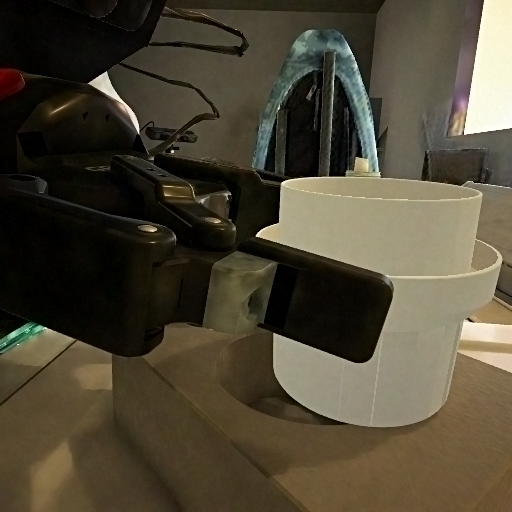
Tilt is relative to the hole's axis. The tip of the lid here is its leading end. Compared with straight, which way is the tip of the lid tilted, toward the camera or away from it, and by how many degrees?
Away from the camera, 4°
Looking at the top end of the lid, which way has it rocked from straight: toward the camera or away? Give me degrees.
Toward the camera, 4°
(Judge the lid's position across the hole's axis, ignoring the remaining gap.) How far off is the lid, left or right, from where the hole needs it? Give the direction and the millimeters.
17.7 mm right
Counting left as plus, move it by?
17.7 mm
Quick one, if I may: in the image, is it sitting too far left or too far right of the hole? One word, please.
right
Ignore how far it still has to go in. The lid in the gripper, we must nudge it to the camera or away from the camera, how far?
Away from the camera, 3.9 mm.
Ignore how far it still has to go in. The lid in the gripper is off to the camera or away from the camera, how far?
To the camera, 3.9 mm.
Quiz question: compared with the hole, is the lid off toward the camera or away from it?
Toward it
